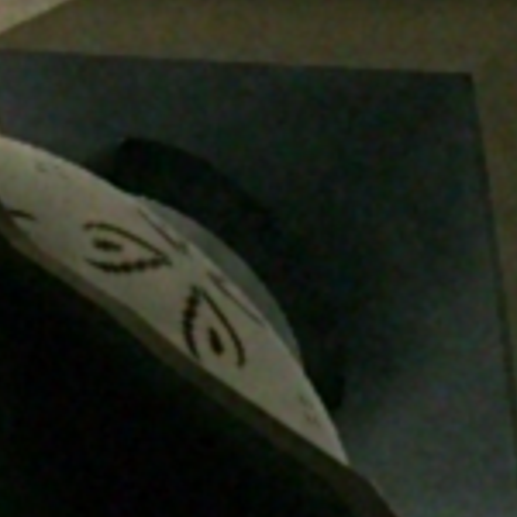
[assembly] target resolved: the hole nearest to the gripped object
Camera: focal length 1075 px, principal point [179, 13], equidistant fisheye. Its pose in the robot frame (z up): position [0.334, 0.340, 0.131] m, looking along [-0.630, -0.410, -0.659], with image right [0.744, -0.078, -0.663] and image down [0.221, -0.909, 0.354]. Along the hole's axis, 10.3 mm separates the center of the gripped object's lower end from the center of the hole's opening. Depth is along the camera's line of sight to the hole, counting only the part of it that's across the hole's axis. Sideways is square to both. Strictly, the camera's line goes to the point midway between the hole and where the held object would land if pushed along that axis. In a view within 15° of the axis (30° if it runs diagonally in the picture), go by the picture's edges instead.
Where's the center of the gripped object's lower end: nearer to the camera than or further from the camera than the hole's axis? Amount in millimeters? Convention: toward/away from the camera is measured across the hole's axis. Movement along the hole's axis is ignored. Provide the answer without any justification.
Nearer, 6.9 mm

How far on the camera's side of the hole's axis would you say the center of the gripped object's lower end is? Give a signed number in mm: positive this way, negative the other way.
6.9

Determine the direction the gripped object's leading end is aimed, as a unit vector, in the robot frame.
[-0.10, 0.02, -0.99]

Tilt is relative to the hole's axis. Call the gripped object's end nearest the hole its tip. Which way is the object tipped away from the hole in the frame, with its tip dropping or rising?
rising

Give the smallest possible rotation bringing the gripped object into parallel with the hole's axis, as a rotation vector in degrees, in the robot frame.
[-1, -6, 0]

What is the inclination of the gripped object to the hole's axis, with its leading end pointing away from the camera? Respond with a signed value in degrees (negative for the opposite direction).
2.9

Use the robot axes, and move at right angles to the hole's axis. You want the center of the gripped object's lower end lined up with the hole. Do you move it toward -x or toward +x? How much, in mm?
-x, 4.8 mm
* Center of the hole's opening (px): [194, 303]
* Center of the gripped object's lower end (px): [171, 324]
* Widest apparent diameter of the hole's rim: 363 px
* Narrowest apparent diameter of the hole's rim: 202 px
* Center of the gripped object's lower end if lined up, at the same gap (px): [151, 335]
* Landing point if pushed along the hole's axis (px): [214, 290]
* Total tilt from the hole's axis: 5.7°
